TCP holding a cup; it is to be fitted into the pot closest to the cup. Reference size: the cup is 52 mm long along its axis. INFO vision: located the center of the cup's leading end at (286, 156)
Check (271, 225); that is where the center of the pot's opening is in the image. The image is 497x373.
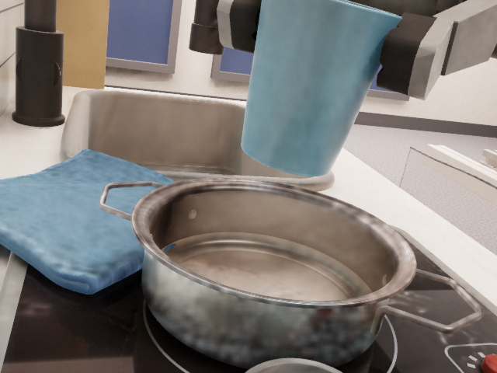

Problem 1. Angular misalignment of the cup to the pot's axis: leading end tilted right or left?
left
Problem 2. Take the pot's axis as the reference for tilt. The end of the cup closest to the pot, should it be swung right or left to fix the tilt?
It should be swung right.
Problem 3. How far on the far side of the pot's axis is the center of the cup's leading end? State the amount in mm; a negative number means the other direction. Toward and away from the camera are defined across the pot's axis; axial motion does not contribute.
-0.9
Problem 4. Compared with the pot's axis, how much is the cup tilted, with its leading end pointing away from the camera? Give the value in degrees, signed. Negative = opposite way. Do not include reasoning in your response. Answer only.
2.7
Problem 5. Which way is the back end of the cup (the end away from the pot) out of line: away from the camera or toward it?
Toward it
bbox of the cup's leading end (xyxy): [240, 138, 331, 177]
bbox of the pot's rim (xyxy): [139, 179, 403, 299]
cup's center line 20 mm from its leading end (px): (302, 100)
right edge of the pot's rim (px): (401, 251)
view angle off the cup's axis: 71.6°
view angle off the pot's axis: 66.3°
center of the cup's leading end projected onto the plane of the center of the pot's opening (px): (272, 227)
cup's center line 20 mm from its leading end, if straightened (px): (297, 98)
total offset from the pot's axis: 1.1 mm
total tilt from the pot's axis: 6.1°
